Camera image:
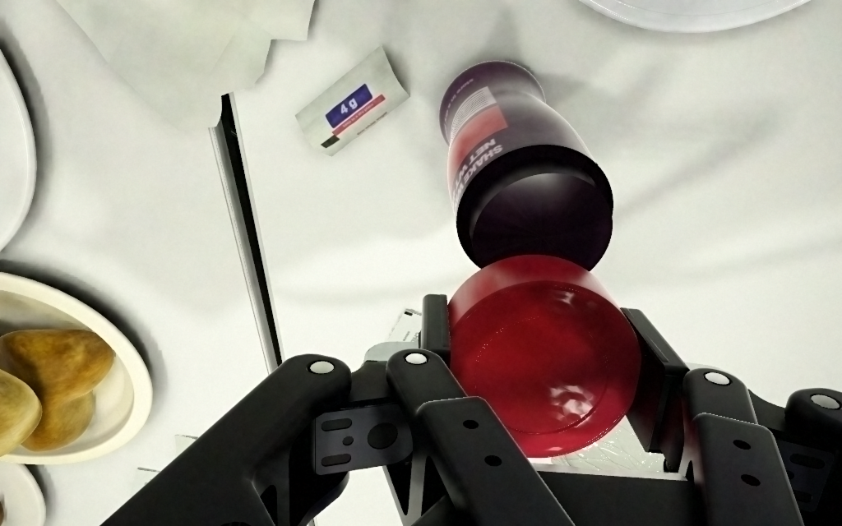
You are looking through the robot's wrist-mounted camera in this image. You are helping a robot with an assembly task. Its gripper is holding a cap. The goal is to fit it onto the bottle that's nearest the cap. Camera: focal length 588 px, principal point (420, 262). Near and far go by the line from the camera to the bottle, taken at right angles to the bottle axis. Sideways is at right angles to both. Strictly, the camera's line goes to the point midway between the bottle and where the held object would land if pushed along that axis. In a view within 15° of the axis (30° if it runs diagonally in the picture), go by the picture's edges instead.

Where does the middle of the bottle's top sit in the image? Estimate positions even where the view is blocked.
(542, 237)
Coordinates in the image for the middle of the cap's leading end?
(529, 339)
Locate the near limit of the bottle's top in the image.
(523, 177)
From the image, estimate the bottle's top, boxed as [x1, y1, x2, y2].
[472, 173, 613, 293]
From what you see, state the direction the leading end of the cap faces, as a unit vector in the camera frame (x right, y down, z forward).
[0.04, -0.33, 0.94]
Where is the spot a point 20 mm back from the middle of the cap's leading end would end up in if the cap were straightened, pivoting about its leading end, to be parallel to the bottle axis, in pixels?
(545, 393)
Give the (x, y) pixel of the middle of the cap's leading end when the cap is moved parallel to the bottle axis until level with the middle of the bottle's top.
(511, 280)
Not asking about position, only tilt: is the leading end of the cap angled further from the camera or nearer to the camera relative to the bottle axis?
further
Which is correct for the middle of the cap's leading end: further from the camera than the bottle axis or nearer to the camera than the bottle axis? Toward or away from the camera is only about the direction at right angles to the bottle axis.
further
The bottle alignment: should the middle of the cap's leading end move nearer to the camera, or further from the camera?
nearer
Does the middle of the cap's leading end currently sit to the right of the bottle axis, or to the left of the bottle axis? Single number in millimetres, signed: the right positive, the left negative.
-13.0
